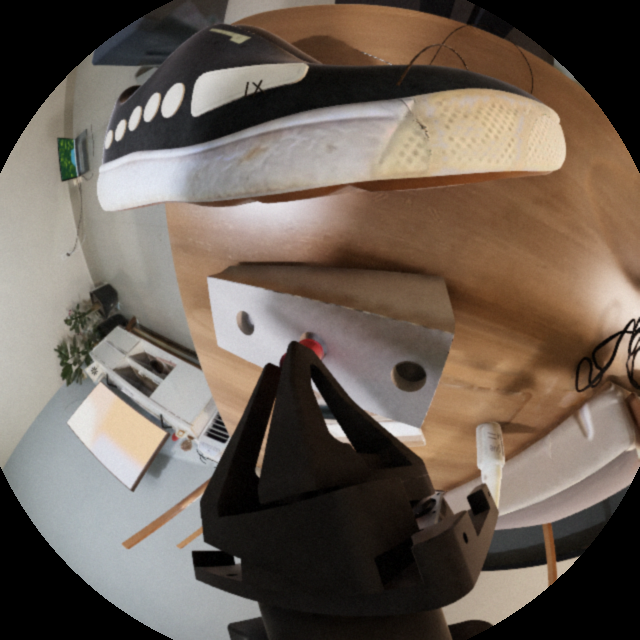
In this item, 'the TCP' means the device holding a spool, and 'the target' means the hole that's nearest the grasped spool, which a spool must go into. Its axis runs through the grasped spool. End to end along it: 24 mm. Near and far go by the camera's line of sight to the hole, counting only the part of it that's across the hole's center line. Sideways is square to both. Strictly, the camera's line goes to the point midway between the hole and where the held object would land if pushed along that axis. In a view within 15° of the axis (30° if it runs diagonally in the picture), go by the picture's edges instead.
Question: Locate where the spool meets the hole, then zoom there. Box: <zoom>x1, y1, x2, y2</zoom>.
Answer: <zoom>260, 300, 360, 400</zoom>
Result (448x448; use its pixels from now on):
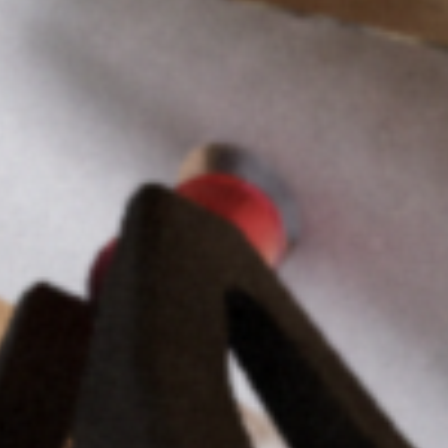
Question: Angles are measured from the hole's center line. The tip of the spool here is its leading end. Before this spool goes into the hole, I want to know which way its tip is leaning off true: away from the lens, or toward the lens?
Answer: Away from the lens
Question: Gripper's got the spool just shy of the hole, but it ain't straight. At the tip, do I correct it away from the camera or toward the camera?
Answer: Toward
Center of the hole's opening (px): [235, 209]
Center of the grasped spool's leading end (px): [221, 235]
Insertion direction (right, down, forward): [0.51, -0.35, 0.79]
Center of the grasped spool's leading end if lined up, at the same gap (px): [215, 225]
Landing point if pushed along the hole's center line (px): [241, 218]
